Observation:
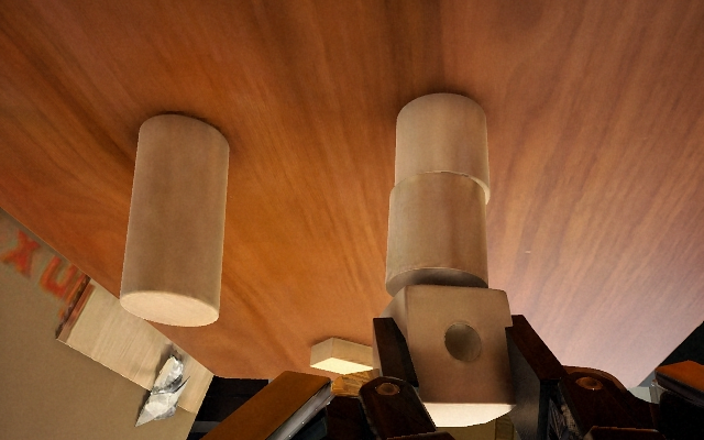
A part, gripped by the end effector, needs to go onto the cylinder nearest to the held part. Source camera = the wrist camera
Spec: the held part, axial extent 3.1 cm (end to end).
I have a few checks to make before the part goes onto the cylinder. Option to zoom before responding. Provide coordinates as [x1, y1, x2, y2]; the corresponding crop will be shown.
[320, 210, 540, 430]
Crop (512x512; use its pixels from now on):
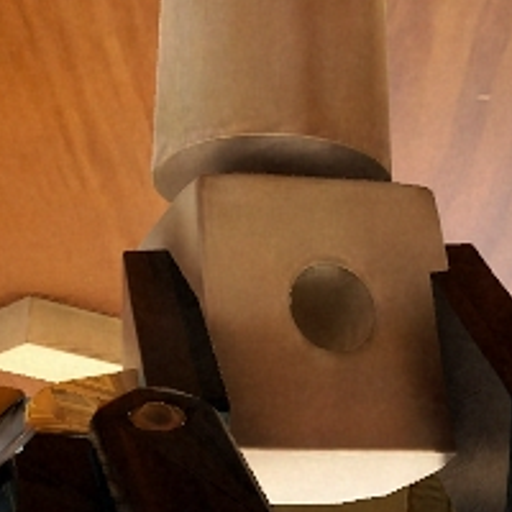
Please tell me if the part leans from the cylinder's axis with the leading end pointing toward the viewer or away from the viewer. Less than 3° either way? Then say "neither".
neither
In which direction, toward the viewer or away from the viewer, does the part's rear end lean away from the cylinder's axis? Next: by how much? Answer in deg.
0.8° away
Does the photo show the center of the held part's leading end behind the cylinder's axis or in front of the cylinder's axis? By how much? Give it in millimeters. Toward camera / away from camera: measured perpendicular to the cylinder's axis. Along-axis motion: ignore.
3.0 mm behind
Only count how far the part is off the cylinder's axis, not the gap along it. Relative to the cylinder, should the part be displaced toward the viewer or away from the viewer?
Toward the viewer
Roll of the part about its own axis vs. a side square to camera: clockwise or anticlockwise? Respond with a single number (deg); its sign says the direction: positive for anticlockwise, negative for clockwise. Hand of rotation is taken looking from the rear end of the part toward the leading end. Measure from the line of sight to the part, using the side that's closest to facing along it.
-22.0
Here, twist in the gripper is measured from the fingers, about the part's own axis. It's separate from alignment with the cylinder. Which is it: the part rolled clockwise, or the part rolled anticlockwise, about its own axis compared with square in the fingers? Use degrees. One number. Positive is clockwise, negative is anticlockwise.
12.0
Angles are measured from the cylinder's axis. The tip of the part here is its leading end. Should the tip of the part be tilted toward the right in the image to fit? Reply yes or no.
yes
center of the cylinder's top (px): (270, 185)
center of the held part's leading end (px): (273, 221)
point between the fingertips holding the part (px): (292, 322)
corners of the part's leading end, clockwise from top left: (193, 167), (436, 183), (339, 266), (126, 255)
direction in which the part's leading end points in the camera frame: [-0.03, -0.88, 0.48]
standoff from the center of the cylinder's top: 3.4 mm
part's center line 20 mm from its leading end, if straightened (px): (273, 386)
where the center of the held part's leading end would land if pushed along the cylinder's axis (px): (272, 194)
